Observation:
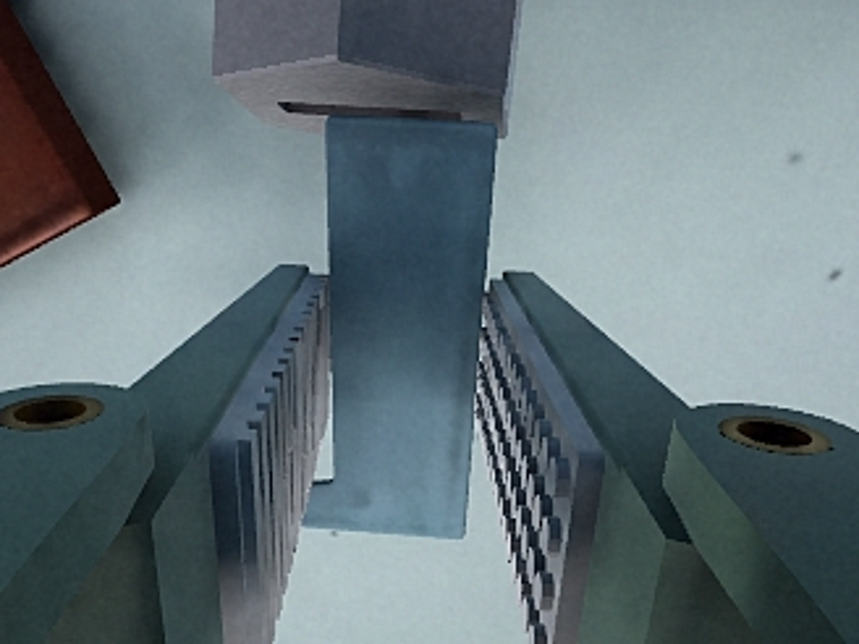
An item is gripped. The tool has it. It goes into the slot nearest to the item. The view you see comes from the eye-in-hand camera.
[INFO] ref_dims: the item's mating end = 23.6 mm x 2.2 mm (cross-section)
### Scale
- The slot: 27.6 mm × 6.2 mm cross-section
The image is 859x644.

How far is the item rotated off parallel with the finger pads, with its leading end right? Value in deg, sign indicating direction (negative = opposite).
2
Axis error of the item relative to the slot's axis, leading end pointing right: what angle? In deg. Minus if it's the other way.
-2
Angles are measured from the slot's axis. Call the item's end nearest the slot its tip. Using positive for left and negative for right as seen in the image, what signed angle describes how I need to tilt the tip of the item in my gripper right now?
-2°
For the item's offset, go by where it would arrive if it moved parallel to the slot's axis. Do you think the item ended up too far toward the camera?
Yes
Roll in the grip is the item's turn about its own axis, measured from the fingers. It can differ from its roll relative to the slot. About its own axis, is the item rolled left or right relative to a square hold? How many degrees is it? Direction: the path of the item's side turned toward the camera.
Left, 3 degrees
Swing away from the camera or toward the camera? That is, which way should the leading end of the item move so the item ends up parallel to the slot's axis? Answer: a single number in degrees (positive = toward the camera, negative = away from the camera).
-18
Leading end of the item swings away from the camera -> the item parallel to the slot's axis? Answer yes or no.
Yes
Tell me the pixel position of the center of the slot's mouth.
[370, 112]
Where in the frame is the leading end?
[412, 116]
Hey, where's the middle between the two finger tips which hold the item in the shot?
[403, 351]
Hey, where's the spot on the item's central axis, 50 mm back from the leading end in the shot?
[388, 454]
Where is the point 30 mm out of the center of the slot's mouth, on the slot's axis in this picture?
[353, 317]
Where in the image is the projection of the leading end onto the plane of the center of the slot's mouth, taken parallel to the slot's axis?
[414, 86]
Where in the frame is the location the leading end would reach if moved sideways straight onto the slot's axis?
[367, 138]
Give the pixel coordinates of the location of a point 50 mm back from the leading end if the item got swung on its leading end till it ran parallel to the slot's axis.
[378, 486]
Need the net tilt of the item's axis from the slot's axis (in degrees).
18 degrees
